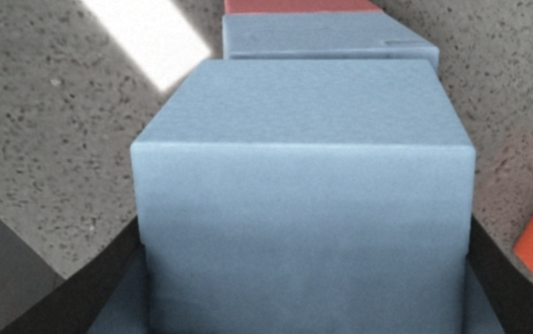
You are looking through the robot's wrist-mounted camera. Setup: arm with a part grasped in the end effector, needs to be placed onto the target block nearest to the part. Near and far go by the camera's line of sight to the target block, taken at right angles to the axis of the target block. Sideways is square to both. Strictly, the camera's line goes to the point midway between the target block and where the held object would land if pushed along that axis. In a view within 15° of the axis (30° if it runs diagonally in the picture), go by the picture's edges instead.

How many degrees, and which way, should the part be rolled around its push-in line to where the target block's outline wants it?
2° clockwise.
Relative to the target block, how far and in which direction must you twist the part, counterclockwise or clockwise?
Twist it 2° clockwise.
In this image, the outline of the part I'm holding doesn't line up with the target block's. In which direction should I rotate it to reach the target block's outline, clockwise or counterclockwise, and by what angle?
Clockwise, 2°.
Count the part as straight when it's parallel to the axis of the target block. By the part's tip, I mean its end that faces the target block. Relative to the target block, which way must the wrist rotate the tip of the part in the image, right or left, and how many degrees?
Left, 11 degrees
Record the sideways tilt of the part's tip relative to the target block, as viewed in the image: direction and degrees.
Right, 11°
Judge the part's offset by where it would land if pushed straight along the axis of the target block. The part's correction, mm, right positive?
6.6 mm
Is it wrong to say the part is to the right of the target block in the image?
Yes
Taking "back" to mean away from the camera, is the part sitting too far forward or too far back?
too far forward
